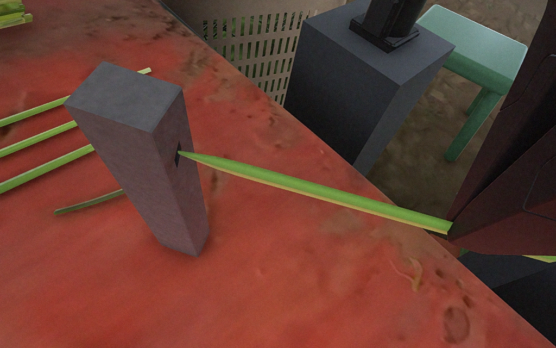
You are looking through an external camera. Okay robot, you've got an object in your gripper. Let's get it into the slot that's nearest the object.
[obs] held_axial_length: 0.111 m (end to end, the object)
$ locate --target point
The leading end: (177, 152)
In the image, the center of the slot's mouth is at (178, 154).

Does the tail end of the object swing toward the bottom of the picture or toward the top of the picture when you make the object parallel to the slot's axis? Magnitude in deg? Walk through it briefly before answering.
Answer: Leading end at (177, 152)
50 mm back along its center line: (338, 197)
If it were straight, that would be at (334, 204)
The difference has a component of 7.6 px toward the top of the picture
At about 3.41 px/mm, that's 7.6 / 3.41 = 2.2 mm
Its tail end leans asin(2.2 / 50) = 3° that way, so its leading end points toward the bottom of the picture
Answer: down, 3°

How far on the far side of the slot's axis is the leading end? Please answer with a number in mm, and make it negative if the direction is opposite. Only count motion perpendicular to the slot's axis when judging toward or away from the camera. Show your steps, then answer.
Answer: Leading end at (177, 152), slot at (178, 154)
Gap along the axis ≈ 0.4 mm
Pushed straight in, it lands at (176, 151)
Its miss has a component of 2.8 px to the near side
Scale that way ≈ 1.22 px/mm
Offset = 2.8 / 1.22 = 2.3 mm
Answer: -2.3

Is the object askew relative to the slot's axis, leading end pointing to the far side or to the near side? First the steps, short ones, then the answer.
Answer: Leading end at (177, 152)
50 mm back along its center line: (338, 197)
If it were straight, that would be at (334, 204)
The difference has a component of 1.9 px to the near side
At about 0.6 px/mm, that's 1.9 / 0.6 = 3.2 mm
Its tail end leans asin(3.2 / 50) = 4° that way, so its leading end points to the far side
Answer: far side

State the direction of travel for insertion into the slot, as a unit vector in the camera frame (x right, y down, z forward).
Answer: [-0.95, -0.31, 0.04]

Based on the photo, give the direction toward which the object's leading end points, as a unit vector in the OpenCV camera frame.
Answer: [-0.96, -0.27, 0.10]

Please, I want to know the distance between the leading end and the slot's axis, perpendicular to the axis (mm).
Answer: 2.4 mm
